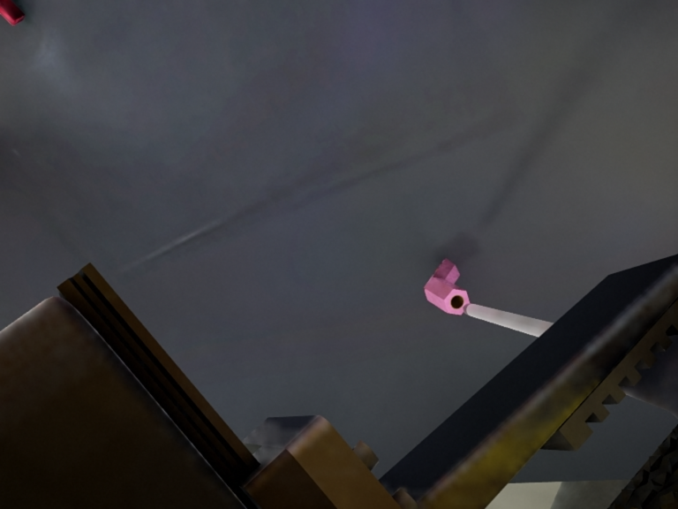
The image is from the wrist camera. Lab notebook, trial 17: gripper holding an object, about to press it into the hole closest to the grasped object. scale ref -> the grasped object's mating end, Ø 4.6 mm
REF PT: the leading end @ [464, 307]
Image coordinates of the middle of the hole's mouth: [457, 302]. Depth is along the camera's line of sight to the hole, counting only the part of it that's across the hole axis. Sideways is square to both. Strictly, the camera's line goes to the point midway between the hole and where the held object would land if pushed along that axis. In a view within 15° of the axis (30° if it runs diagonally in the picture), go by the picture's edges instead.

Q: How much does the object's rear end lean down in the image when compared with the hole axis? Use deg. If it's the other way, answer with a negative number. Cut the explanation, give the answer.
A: -3
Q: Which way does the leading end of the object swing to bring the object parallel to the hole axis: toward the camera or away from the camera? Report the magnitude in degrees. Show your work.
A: If it were straight, the object would be seen about 27° from end-on
It's seen about 13° from end-on
Its rear end leans 27 - 13 = 14° toward the camera, so its leading end points away from the camera
Answer: 14° toward
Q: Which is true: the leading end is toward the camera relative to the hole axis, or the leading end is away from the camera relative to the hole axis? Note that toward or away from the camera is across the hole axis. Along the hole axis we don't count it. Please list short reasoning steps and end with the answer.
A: Leading end at [464, 307], hole at [457, 302]
Gap along the axis ≈ 11.5 mm
Pushed straight in, it lands at [453, 301]
Its miss has a component of 3.8 px toward the camera
Scale that way ≈ 2.27 px/mm
Offset = 3.8 / 2.27 = 1.7 mm
Answer: Toward
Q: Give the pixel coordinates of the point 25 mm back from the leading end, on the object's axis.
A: [479, 312]
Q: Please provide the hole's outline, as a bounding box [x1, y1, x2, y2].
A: [450, 295, 463, 308]
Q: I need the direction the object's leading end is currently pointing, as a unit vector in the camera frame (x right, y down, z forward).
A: [-0.06, 0.01, 1.00]
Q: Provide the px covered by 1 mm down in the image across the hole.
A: 2.5
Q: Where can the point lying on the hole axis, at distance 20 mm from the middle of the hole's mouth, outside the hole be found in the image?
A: [477, 314]
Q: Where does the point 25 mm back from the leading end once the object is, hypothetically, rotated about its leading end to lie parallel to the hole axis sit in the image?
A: [492, 324]
